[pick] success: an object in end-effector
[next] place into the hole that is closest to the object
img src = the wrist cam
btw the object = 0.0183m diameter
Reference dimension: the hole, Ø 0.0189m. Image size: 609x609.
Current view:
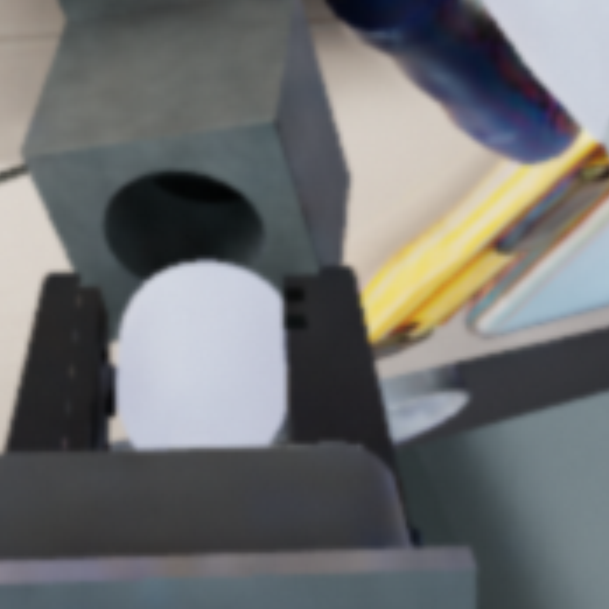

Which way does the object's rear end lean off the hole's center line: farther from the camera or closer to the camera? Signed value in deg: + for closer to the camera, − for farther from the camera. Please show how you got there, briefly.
If it were straight, the object would be seen about 46° from end-on
It's seen about 37° from end-on
Its rear end leans 46 - 37 = 9° closer to the camera, so its leading end points farther from the camera
Answer: 9
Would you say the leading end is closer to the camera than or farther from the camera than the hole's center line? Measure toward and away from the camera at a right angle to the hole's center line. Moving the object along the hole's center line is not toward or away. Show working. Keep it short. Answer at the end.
Leading end at (208, 330), hole at (184, 234)
Gap along the axis ≈ 17.5 mm
Pushed straight in, it lands at (228, 221)
Its miss has a component of 21.3 px closer to the camera
Scale that way ≈ 6.44 px/mm
Offset = 21.3 / 6.44 = 3.3 mm
Answer: Closer
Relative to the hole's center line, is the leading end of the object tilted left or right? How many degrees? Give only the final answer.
3° left
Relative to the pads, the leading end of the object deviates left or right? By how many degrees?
3° right
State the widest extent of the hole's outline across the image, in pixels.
164
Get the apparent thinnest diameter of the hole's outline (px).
120
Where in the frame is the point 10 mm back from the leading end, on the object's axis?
(202, 390)
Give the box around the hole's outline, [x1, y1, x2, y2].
[103, 170, 265, 293]
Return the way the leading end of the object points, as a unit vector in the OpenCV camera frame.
[0.01, -0.55, 0.84]
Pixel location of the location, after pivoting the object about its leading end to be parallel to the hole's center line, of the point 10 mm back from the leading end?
(195, 400)
